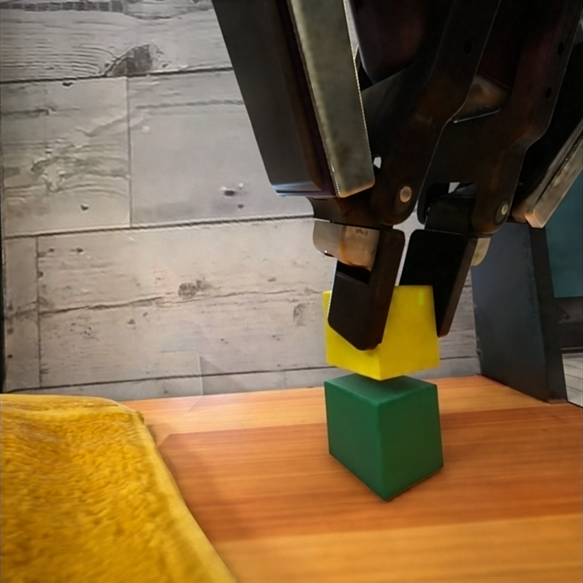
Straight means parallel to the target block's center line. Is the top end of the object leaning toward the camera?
No

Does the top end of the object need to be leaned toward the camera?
Yes

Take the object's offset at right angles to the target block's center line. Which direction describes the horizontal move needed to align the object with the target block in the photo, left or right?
Left

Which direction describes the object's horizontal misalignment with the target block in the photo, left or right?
Right
